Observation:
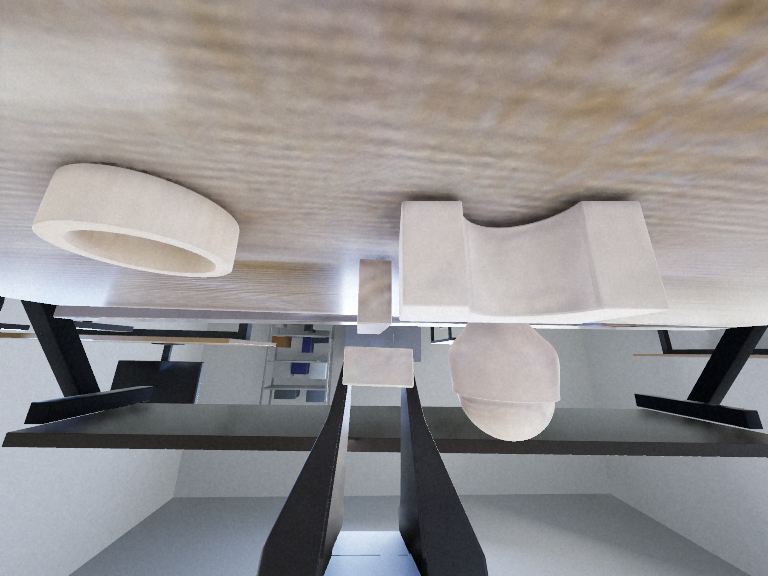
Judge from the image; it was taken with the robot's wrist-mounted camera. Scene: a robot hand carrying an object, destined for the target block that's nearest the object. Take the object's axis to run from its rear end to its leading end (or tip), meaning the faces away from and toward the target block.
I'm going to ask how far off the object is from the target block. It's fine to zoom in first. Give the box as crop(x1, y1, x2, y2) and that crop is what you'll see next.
crop(330, 280, 460, 410)
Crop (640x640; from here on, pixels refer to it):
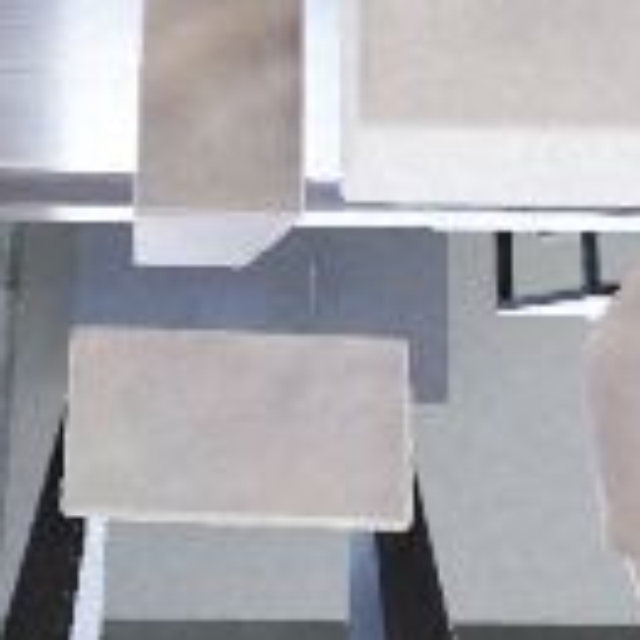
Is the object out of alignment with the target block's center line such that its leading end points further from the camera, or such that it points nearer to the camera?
further
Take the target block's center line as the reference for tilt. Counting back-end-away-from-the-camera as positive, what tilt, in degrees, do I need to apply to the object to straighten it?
4 degrees
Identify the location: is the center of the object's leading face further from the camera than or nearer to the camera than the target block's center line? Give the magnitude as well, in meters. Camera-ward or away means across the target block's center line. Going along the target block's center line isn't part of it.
Hard to tell from this view: somewhere between 0.005 m nearer and 0.021 m further. A closer look or another angle would help.
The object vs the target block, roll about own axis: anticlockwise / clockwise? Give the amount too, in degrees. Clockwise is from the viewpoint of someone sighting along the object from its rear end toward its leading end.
4 degrees anticlockwise
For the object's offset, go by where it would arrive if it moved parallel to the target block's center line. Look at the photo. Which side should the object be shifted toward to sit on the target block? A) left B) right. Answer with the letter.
A
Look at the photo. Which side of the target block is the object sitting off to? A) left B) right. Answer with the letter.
B
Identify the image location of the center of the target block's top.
(201, 246)
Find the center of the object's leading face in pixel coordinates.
(232, 355)
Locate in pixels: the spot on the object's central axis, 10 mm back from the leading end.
(228, 453)
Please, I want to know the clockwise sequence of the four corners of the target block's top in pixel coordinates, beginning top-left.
(128, 213), (308, 219), (247, 267), (131, 264)
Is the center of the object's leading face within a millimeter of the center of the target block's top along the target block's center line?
no
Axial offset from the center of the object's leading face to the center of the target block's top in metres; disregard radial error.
0.011 m
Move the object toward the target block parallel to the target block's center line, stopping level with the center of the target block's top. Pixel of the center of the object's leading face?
(235, 247)
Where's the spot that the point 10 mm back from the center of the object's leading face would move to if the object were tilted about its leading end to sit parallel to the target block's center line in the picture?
(230, 453)
